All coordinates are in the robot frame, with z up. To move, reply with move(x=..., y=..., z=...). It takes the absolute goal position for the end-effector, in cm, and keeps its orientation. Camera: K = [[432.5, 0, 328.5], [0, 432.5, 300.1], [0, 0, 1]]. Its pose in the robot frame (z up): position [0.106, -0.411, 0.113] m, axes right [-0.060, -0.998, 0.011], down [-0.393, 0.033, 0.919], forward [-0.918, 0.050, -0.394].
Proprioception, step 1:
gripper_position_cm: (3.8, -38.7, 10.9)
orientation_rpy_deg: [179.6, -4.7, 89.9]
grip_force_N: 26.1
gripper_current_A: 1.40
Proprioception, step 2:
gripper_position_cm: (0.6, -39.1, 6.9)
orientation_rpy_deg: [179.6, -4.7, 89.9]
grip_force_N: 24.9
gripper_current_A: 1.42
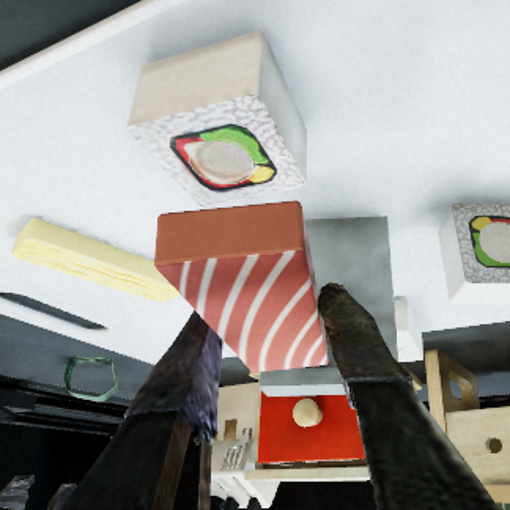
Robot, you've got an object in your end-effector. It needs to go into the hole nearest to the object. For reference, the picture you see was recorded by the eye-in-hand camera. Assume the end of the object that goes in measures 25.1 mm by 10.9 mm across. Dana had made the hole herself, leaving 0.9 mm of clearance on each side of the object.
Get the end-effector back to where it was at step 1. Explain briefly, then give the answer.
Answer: Now at (0.6, -39.1, 6.9)
Move by (3.2, 0.4, 4.0)
x: 0.6 + 3.2 = 3.8
y: -39.1 + 0.4 = -38.7
z: 6.9 + 4.0 = 10.9
Answer: move(x=3.8, y=-38.7, z=10.9)
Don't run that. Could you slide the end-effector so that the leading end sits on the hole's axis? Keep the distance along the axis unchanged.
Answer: move(x=0.6, y=-39.8, z=6.2)
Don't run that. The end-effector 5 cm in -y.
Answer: move(x=0.6, y=-44.1, z=6.9)
